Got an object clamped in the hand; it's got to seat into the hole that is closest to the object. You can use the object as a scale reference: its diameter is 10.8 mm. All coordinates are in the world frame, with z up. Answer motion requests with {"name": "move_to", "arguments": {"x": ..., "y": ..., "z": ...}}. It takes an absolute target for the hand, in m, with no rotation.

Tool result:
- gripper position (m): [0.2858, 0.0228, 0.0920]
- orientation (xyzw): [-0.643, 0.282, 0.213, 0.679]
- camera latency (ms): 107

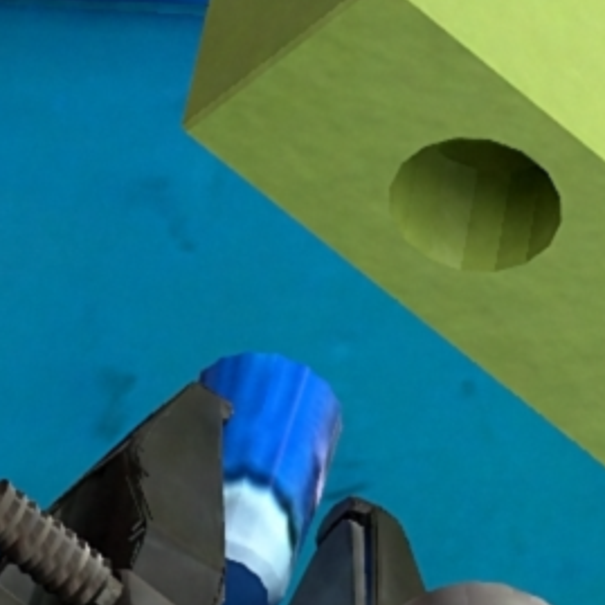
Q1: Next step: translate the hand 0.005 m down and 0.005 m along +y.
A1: {"name": "move_to", "arguments": {"x": 0.2858, "y": 0.0278, "z": 0.0870}}
